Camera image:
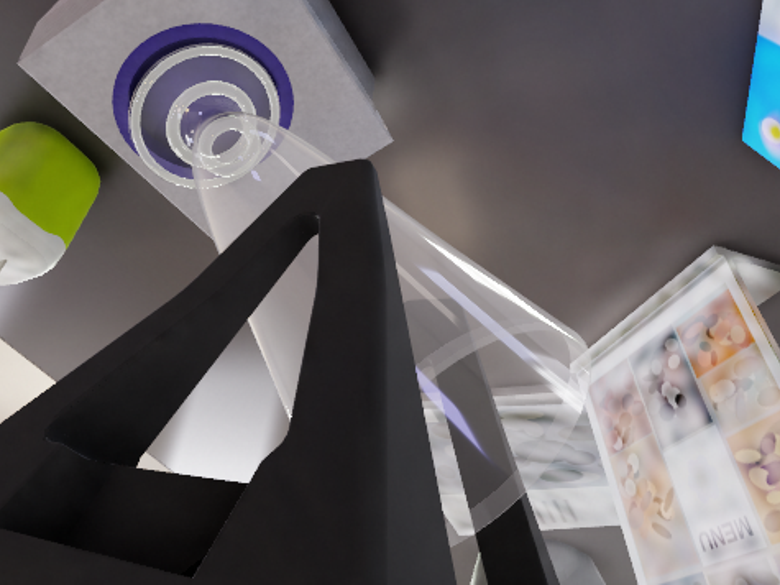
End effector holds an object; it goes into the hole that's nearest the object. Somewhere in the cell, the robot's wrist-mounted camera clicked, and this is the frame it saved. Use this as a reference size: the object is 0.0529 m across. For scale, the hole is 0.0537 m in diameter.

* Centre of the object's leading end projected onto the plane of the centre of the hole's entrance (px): (206, 107)
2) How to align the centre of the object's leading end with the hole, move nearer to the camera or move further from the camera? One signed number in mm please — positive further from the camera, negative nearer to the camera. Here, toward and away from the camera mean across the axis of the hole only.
0.3
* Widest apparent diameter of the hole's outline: 153 px
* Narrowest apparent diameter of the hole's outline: 132 px
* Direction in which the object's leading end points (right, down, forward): [-0.46, -0.44, 0.77]
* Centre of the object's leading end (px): (207, 119)
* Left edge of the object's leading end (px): (128, 130)
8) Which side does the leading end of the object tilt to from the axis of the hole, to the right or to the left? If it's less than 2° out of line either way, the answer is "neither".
Left
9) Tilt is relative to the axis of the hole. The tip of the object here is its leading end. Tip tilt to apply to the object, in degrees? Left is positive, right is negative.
-14°
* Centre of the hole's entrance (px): (206, 108)
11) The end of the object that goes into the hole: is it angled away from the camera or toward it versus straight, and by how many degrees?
Away from the camera, 8°
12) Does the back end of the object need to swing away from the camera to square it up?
Yes
